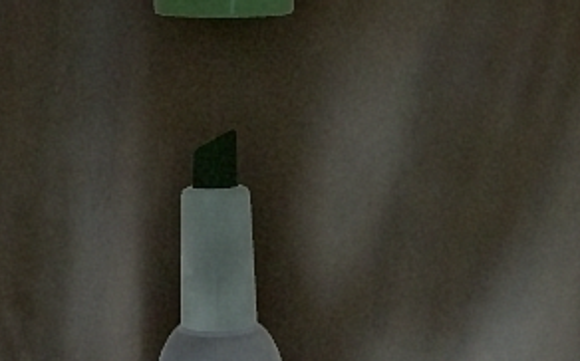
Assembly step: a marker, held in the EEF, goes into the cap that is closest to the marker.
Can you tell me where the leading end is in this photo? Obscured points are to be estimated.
(221, 129)
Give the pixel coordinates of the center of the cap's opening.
(223, 12)
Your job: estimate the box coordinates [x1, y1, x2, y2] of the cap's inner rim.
[164, 9, 283, 16]
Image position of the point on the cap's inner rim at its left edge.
(163, 13)
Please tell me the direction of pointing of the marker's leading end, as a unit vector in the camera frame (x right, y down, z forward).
[-0.03, -0.96, -0.28]
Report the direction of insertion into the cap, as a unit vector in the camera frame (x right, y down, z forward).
[-0.01, -0.92, -0.38]
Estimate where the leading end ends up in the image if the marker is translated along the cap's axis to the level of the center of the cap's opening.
(222, 14)
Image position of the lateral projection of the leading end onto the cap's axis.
(223, 125)
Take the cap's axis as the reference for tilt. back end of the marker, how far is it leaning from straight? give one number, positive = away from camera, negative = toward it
-6°
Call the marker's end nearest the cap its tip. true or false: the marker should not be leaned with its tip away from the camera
true
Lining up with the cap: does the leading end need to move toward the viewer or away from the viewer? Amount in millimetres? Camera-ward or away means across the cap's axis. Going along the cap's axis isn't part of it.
Hard to tell from this view: somewhere between 8 mm toward and 7 mm away. A closer look or another angle would help.
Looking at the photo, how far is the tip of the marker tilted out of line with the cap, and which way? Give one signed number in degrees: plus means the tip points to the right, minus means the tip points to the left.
-2°
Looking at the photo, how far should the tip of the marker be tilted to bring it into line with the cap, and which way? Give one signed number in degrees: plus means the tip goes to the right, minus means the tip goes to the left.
2°
